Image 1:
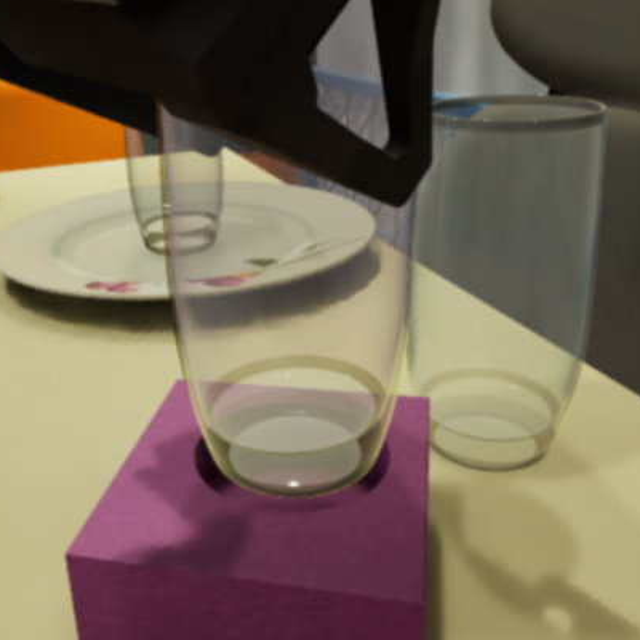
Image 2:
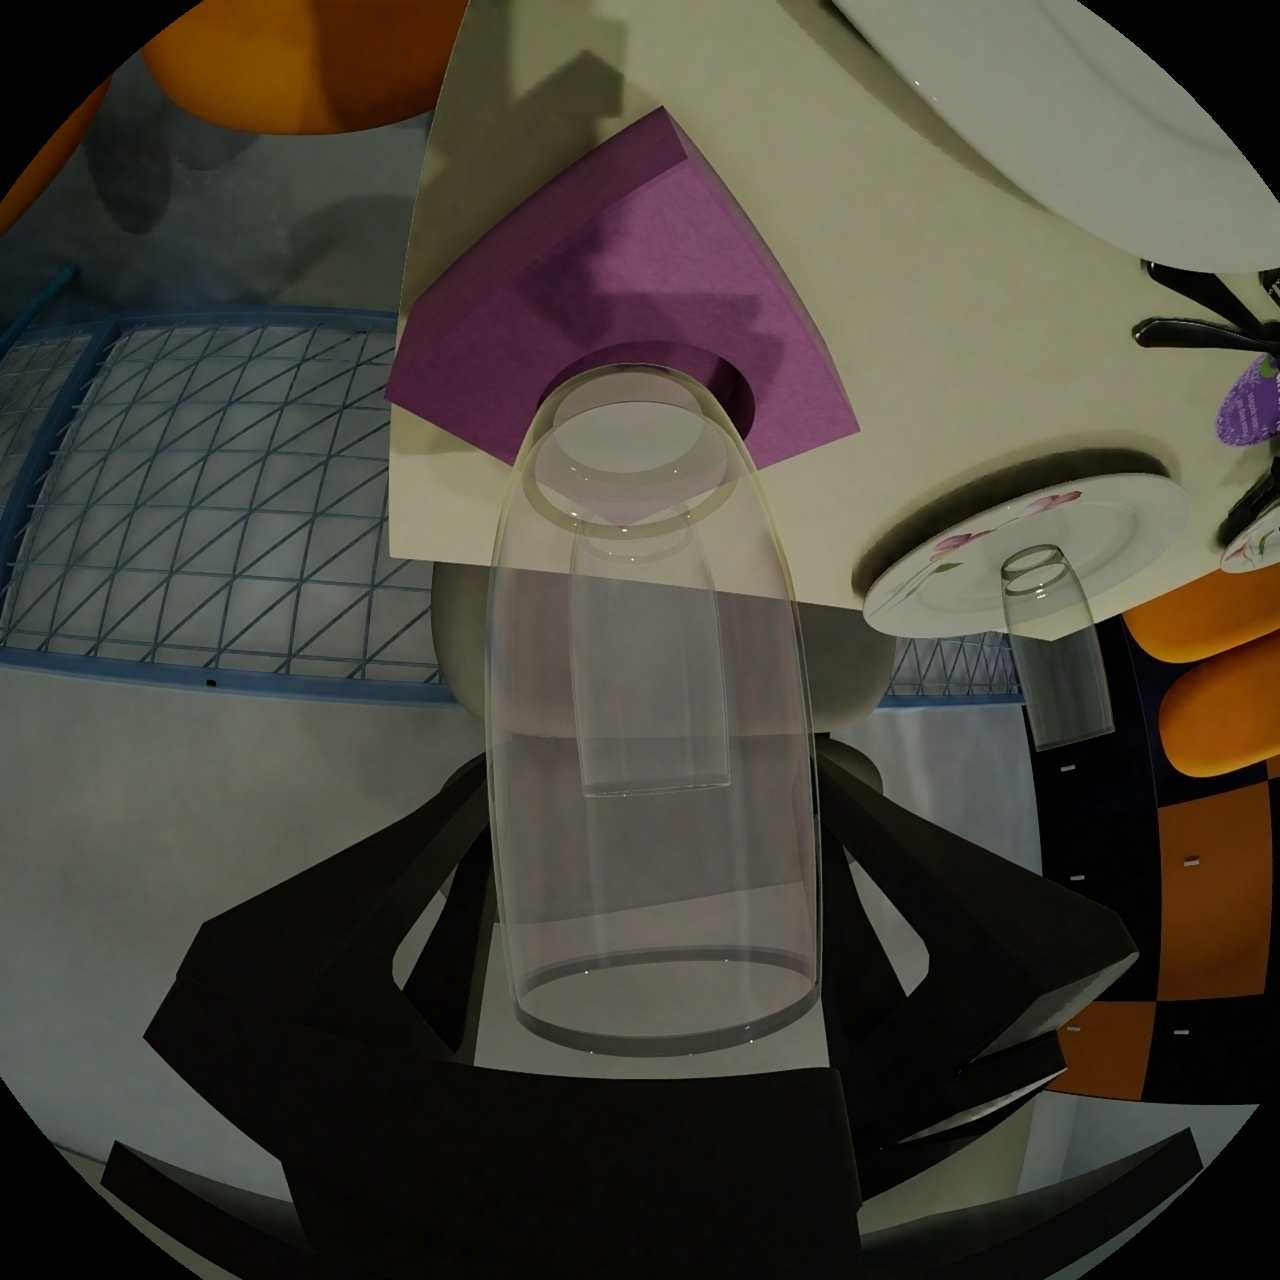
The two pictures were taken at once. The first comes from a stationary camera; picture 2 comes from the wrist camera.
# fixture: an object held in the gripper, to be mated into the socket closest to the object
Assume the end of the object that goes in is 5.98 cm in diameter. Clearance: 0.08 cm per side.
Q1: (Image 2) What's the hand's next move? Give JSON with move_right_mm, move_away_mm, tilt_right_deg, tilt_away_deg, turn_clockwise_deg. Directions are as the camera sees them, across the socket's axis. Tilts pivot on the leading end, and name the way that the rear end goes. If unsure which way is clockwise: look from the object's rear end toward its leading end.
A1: {"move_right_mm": 4.9, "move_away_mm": 3.5, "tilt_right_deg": 0, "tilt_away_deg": 2, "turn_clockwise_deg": 0}
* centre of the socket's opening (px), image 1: [290, 451]
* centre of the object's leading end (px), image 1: [294, 451]
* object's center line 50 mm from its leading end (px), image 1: [288, 302]
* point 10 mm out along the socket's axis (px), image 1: [290, 423]
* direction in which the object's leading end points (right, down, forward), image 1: [0.07, 0.92, 0.39]
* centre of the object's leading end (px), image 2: [628, 427]
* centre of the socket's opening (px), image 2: [645, 423]
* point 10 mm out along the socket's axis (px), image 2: [648, 451]
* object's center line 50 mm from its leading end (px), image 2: [640, 595]
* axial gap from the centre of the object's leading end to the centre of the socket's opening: 0.0039 m
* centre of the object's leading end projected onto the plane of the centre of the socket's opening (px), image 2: [627, 417]
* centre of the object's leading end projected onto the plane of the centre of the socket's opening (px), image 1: [294, 461]
